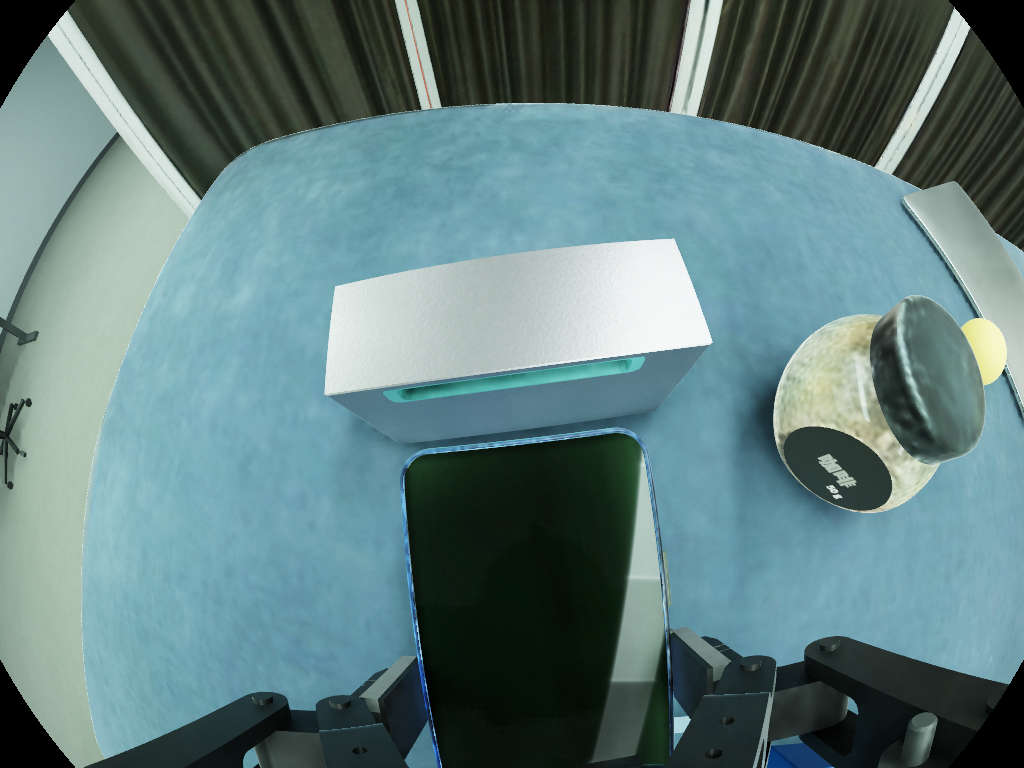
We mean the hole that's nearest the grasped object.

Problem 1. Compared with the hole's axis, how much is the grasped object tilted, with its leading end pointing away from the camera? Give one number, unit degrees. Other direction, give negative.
-2

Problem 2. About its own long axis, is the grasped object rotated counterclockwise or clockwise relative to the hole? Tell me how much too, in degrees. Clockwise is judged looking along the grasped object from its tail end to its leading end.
clockwise, 1 degree
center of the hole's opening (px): (513, 380)
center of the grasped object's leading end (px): (519, 440)
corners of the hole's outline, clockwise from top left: (393, 390), (633, 358), (627, 371), (405, 401)
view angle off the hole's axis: 69 degrees
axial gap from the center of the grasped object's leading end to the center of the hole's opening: 2.0 cm
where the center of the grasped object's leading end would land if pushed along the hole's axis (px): (512, 378)
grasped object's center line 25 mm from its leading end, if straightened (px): (529, 522)
